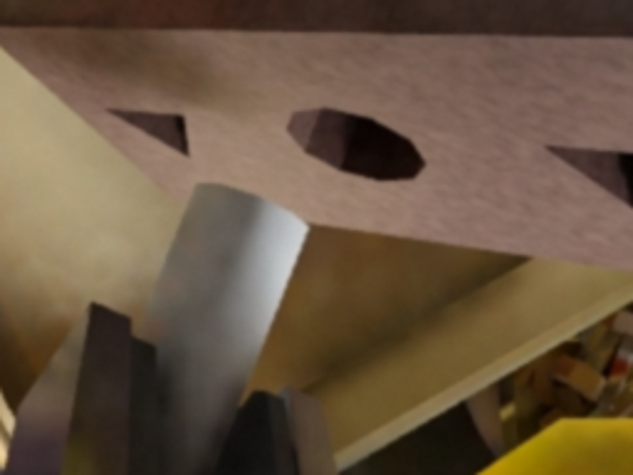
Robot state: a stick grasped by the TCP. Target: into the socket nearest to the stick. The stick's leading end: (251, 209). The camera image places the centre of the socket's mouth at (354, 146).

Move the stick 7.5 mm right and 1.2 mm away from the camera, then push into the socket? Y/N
No. Tilt the stick's rear end 5° toward the camera, pivoting on its leading end. Then make that move, and slide it straight in.
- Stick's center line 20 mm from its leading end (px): (176, 396)
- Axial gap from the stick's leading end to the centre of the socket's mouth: 10.6 mm
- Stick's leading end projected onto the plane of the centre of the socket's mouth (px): (287, 116)
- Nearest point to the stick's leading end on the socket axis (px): (320, 239)
